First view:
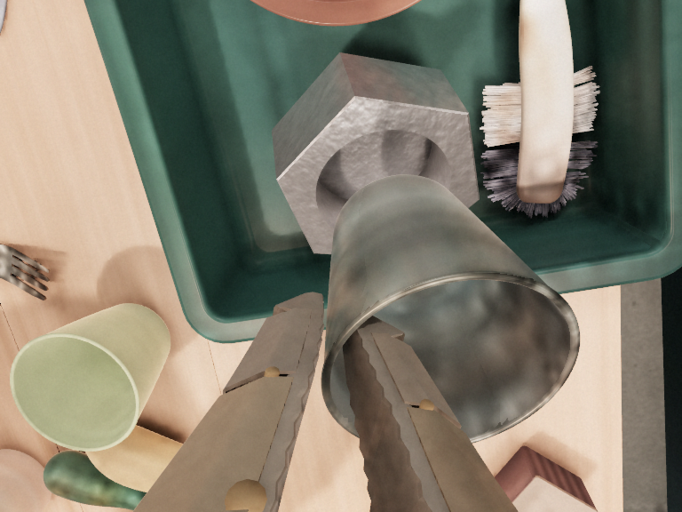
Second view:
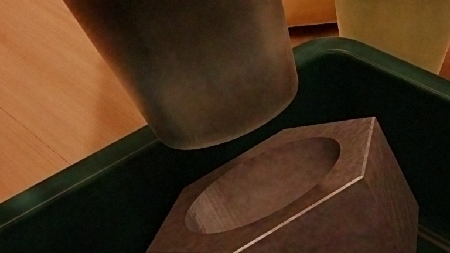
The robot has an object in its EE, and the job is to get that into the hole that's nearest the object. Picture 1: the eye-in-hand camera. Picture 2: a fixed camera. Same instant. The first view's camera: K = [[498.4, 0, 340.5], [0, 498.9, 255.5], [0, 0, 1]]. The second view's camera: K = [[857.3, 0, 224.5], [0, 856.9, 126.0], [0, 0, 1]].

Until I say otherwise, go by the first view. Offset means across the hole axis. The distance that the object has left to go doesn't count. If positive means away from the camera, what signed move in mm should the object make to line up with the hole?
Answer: +3 mm
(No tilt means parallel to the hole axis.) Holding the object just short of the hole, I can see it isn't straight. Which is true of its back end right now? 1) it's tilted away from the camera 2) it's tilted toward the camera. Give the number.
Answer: 2
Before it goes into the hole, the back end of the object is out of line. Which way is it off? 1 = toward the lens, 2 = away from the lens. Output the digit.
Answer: 1
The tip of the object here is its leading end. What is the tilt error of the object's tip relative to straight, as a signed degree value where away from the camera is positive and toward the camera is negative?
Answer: +9°
